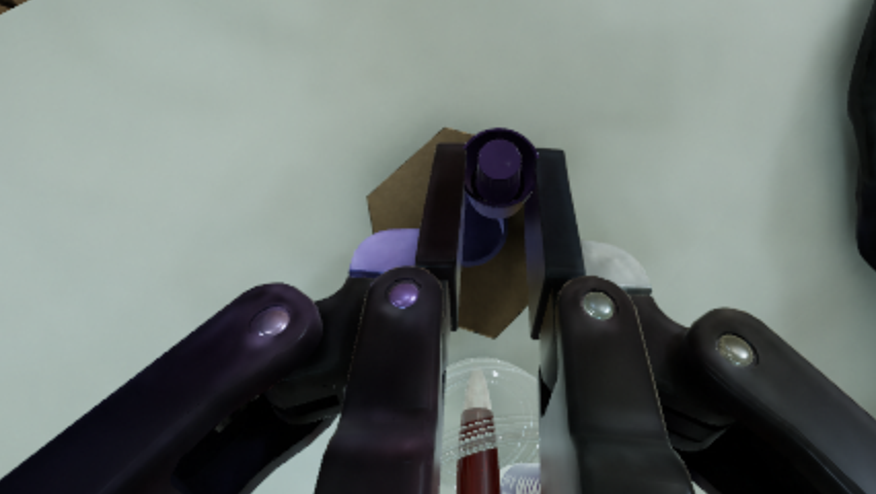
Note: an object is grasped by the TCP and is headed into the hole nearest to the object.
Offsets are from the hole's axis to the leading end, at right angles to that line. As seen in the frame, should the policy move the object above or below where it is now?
Below
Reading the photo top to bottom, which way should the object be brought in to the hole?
Toward the bottom
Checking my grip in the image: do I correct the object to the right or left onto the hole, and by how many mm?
Left, 8.0 mm
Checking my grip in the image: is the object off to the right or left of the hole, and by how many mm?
Right, 8.0 mm
